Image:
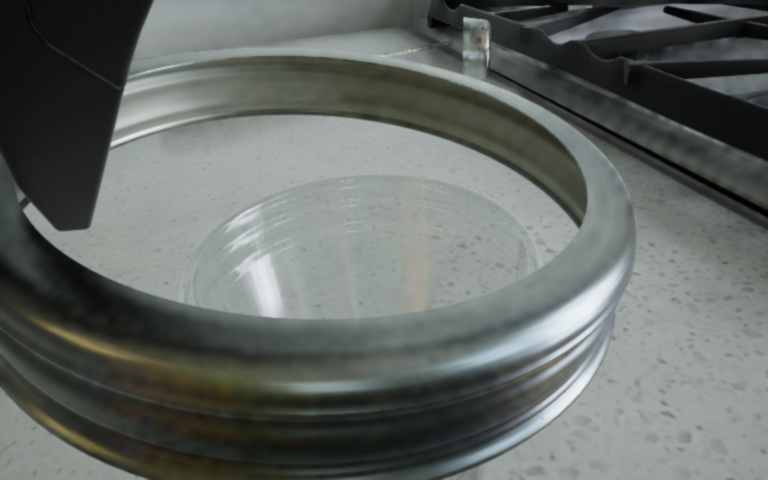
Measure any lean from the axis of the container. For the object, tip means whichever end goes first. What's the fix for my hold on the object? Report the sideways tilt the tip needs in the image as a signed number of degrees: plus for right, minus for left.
8°

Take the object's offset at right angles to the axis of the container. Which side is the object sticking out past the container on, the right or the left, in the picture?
left

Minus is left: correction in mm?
7.5 mm

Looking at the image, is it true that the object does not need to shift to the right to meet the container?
No

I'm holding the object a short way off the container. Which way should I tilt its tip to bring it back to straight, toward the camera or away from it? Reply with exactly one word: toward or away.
toward

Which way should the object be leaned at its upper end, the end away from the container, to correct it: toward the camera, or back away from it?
Back away from it

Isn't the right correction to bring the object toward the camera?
No

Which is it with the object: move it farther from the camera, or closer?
Move it farther from the camera, 33.9 mm.
